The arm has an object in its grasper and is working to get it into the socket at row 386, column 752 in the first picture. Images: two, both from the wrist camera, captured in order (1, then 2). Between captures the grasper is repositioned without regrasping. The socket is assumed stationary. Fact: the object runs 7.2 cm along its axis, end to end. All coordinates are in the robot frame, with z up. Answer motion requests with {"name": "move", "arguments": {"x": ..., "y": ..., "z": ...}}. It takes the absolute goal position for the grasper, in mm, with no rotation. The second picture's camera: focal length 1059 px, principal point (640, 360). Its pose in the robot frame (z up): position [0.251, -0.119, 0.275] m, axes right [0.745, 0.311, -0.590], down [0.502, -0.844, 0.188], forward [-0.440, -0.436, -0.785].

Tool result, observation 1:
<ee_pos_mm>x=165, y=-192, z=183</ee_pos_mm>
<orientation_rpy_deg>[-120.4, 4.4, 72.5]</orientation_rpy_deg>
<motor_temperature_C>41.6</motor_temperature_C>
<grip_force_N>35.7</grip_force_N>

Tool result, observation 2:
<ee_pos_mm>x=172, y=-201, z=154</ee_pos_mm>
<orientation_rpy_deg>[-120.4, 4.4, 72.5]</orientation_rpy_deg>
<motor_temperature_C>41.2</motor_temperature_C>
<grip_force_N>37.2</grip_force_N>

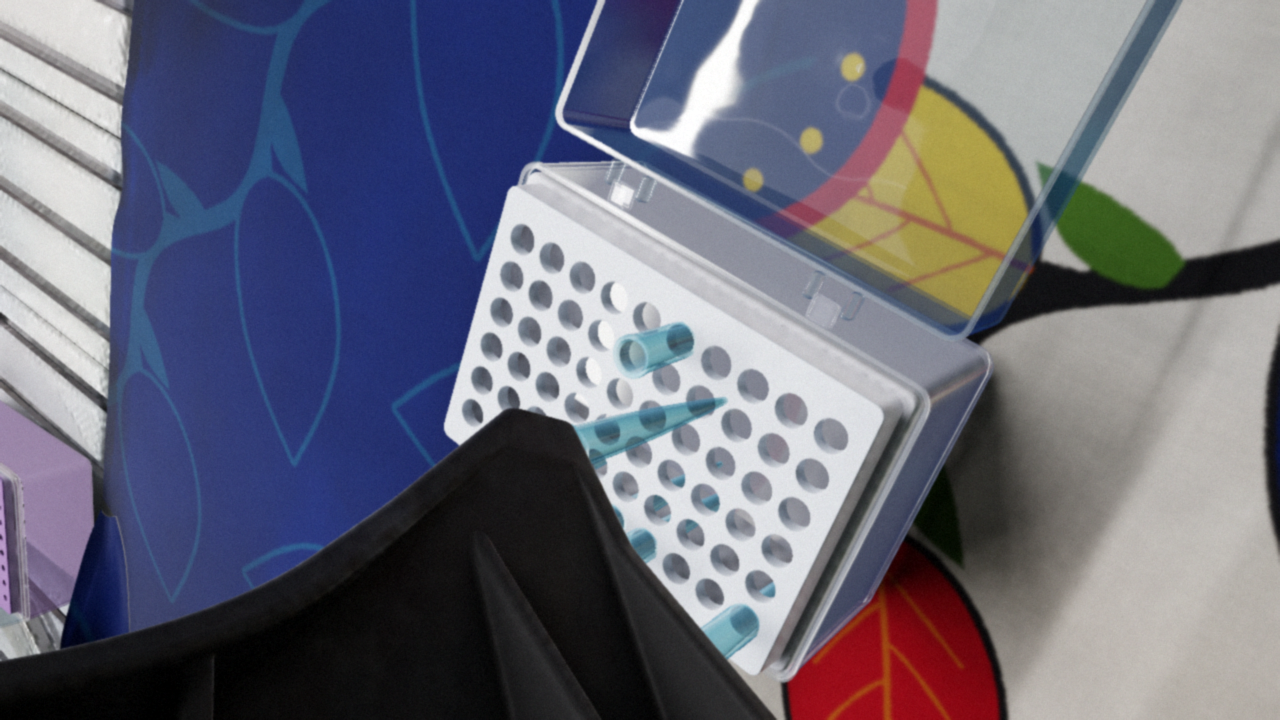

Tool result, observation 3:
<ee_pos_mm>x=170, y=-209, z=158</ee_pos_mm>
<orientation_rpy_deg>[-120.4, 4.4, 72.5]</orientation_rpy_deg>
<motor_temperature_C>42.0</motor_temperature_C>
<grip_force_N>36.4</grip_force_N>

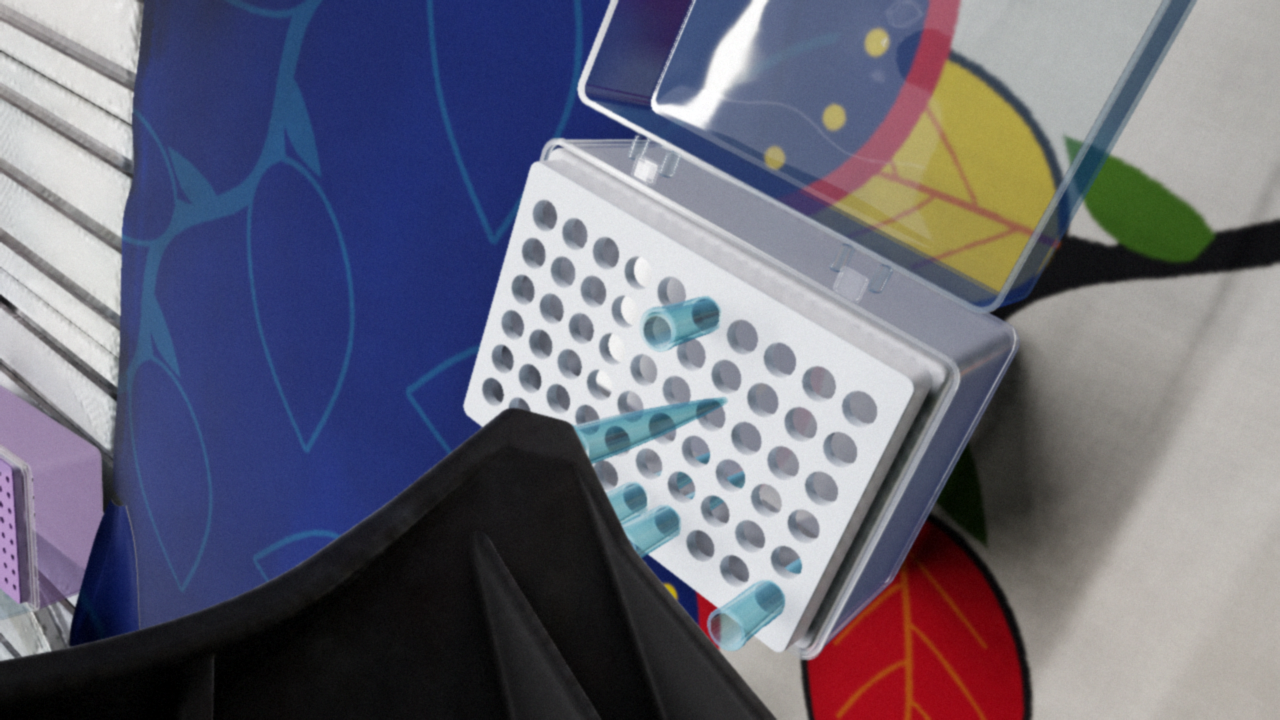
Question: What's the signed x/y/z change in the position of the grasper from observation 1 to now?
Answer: x=5, y=-17, z=-25

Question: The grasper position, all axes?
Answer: x=170, y=-209, z=158

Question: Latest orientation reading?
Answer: [-120.4, 4.4, 72.5]

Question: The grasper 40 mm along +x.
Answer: {"name": "move", "arguments": {"x": 210, "y": -209, "z": 158}}
